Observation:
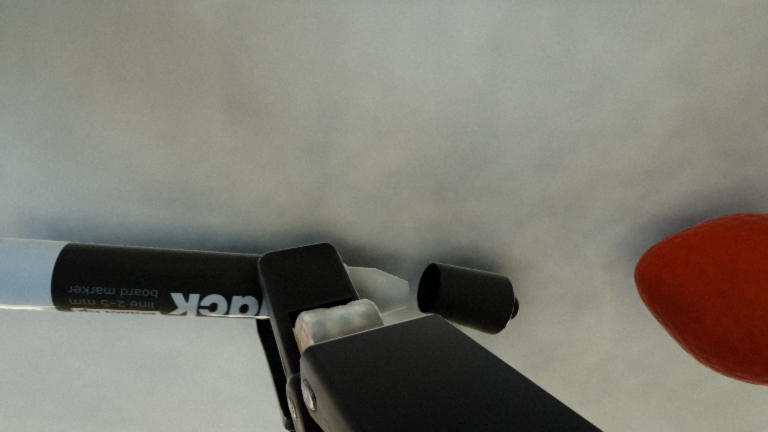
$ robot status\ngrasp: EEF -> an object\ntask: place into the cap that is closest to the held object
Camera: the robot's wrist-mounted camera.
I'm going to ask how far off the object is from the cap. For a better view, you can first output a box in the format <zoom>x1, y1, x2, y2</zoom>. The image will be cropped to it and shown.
<zoom>350, 240, 480, 370</zoom>
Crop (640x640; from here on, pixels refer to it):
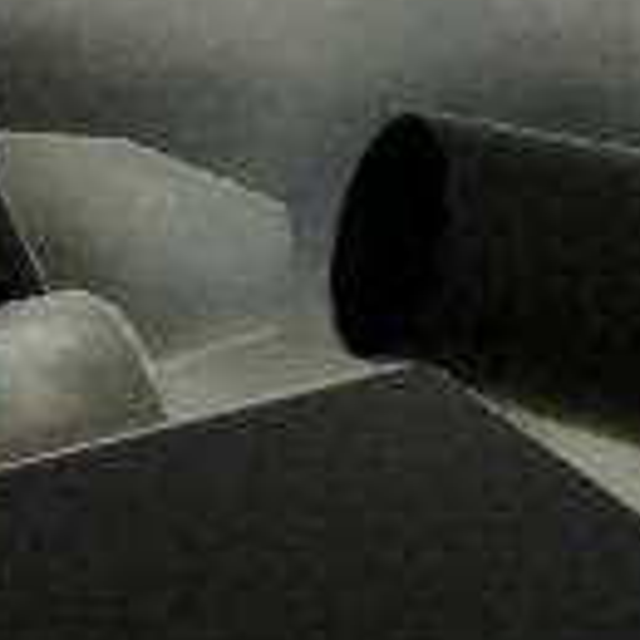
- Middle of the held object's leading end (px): (274, 267)
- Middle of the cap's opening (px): (387, 235)
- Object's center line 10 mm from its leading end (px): (115, 259)
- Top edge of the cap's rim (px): (413, 115)
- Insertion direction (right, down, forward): [0.92, 0.26, 0.30]
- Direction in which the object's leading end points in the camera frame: [0.97, 0.09, 0.22]
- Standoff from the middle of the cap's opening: 0.0043 m
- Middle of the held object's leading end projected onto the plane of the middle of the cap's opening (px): (336, 281)

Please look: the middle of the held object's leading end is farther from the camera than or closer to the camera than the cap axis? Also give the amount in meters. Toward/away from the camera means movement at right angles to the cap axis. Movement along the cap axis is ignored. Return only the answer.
Farther, 0.0057 m

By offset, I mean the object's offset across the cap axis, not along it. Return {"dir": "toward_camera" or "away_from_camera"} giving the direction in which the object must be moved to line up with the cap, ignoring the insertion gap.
{"dir": "toward_camera"}

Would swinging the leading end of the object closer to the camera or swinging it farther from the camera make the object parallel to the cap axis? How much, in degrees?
Farther, 6 degrees

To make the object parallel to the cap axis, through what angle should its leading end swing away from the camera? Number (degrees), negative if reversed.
6

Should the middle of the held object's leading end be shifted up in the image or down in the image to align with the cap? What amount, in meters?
Up, 0.0034 m

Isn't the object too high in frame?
No

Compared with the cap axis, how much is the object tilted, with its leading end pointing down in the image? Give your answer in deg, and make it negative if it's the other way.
-10

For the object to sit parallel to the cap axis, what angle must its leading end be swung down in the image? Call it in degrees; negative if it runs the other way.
10
